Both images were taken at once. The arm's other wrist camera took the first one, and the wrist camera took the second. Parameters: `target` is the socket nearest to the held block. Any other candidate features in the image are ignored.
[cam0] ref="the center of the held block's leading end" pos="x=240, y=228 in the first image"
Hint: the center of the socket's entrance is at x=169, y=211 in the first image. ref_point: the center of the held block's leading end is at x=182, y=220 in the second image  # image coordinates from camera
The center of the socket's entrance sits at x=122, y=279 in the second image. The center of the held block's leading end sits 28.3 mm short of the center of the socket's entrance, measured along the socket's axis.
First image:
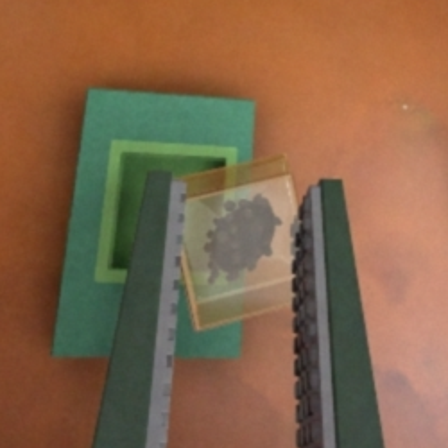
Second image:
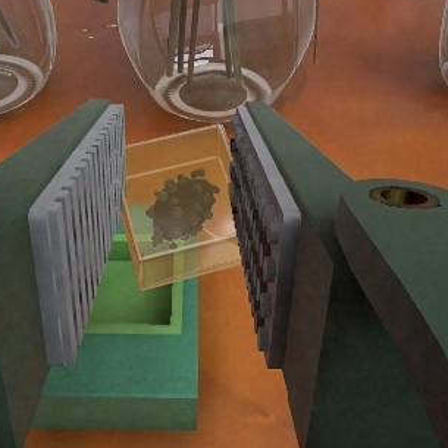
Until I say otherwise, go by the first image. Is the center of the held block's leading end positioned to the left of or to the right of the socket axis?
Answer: right

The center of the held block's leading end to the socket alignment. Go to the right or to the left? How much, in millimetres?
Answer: 18.0 mm left

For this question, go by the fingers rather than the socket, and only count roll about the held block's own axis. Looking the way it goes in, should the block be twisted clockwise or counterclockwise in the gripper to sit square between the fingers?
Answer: It should be twisted clockwise in the gripper.

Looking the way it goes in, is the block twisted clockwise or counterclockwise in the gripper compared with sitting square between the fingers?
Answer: It's twisted counterclockwise in the gripper.

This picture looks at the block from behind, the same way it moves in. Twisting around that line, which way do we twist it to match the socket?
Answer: Clockwise.

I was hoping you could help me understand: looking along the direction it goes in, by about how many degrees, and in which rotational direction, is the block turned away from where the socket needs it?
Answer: 17° counterclockwise

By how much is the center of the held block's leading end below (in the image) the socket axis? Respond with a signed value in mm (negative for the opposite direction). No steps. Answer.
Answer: 5.0

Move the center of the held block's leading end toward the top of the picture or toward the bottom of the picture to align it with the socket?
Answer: up

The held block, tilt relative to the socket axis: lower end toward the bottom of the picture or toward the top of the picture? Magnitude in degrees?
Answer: 20° up

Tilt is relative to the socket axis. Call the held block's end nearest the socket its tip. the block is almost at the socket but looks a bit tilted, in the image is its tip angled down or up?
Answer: its tip is angled up.
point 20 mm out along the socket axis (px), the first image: x=166, y=208
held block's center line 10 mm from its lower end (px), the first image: x=242, y=243
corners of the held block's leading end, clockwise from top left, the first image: x=165, y=180, x=286, y=151, x=311, y=273, x=193, y=304
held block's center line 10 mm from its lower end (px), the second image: x=182, y=200
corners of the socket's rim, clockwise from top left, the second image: x=79, y=240, x=174, y=241, x=170, y=324, x=61, y=322
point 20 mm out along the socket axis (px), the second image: x=115, y=231
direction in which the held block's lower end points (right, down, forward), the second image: [-0.01, 0.38, 0.92]
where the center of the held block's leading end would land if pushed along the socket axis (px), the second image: x=182, y=291
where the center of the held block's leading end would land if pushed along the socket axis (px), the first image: x=232, y=229
